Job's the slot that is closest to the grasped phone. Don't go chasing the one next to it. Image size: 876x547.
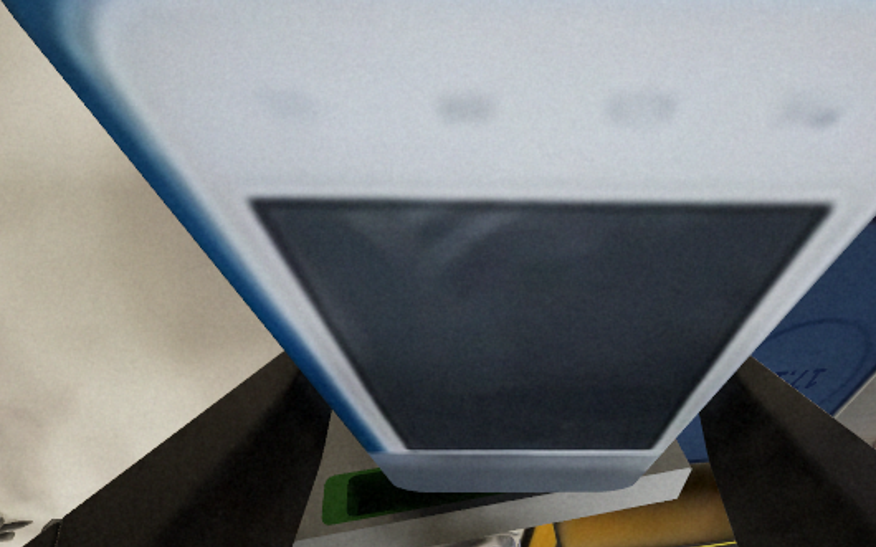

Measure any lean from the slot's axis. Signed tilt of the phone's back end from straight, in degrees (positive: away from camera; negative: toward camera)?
-15°

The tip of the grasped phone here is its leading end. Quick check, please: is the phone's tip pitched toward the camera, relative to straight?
No

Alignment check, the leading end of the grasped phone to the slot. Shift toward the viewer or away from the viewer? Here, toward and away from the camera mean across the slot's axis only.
away

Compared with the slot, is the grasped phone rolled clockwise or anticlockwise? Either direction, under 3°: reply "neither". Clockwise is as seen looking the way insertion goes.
clockwise

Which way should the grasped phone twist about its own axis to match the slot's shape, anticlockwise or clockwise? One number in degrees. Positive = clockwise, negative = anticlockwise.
-11

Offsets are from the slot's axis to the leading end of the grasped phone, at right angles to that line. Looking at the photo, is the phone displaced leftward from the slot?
No

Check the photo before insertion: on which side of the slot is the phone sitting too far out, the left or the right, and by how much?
The right, 13.0 mm

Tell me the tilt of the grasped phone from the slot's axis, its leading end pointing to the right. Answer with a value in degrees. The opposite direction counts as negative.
1

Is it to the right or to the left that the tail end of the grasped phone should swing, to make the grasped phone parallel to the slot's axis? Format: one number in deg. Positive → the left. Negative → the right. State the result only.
-1
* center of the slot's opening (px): (466, 475)
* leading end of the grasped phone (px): (514, 473)
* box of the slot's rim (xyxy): [345, 439, 582, 518]
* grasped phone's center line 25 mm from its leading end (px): (515, 443)
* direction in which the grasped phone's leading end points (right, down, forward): [-0.02, 0.53, 0.85]
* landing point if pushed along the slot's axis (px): (513, 477)
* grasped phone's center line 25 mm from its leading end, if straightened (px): (515, 417)
